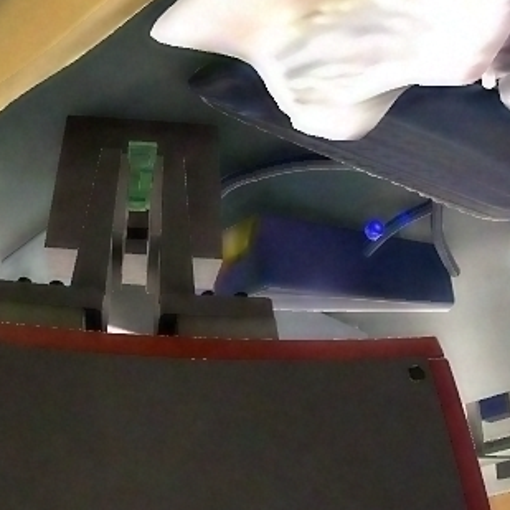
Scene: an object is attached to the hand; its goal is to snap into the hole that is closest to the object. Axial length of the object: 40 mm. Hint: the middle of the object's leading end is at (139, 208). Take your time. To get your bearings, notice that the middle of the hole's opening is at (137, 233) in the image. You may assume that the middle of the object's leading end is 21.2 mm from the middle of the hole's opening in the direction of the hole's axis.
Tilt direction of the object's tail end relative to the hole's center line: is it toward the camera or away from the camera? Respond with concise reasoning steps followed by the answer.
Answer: If it were straight, the object would be seen about 32° from end-on
It's seen about 29° from end-on
Its tail end leans 32 - 29 = 3° toward the camera, so its leading end points away from the camera
Answer: Toward

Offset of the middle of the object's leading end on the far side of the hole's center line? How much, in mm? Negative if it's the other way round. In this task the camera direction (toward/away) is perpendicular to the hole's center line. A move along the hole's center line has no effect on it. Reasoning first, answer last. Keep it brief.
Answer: Leading end at (139, 208), hole at (137, 233)
Gap along the axis ≈ 21.2 mm
Pushed straight in, it lands at (136, 236)
Its miss has a component of 3.6 px toward the camera
Scale that way ≈ 2.18 px/mm
Offset = 3.6 / 2.18 = 1.7 mm
Answer: -1.7

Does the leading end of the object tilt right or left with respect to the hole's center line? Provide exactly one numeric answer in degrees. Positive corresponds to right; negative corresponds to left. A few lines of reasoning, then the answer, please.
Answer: Leading end at (139, 208)
30 mm back along its center line: (141, 163)
If it were straight, that would be at (142, 159)
The difference has a component of 0.5 px left
At about 3.12 px/mm, that's 0.5 / 3.12 = 0.2 mm
Its tail end leans asin(0.2 / 30) = 0° that way
Answer: 0
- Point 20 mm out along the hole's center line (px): (139, 206)
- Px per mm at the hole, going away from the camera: 2.2
